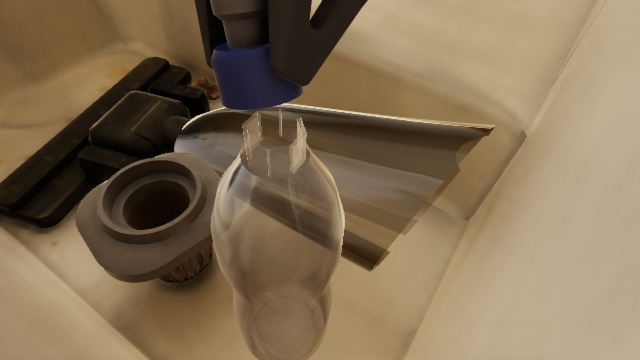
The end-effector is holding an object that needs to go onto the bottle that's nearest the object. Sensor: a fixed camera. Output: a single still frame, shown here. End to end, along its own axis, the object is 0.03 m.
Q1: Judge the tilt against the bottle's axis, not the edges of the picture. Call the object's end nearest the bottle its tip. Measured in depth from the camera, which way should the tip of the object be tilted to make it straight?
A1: Away from the camera

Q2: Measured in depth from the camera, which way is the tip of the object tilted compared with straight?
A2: Toward the camera

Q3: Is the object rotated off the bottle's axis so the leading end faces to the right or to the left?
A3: Right

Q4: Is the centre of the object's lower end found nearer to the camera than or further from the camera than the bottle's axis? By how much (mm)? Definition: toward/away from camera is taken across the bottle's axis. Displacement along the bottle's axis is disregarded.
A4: 7.4 mm further

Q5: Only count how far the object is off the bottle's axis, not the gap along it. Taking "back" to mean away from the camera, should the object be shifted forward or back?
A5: forward

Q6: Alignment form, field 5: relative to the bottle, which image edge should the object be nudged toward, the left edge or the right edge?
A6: Right edge

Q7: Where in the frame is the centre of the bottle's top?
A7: (274, 128)

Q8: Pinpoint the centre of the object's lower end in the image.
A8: (262, 95)

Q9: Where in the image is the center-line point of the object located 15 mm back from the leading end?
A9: (253, 46)

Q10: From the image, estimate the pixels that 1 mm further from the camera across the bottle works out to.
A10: 2.1

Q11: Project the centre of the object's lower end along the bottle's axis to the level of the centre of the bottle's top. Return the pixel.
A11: (264, 114)

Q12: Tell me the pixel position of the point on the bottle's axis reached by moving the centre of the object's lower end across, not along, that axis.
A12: (273, 109)
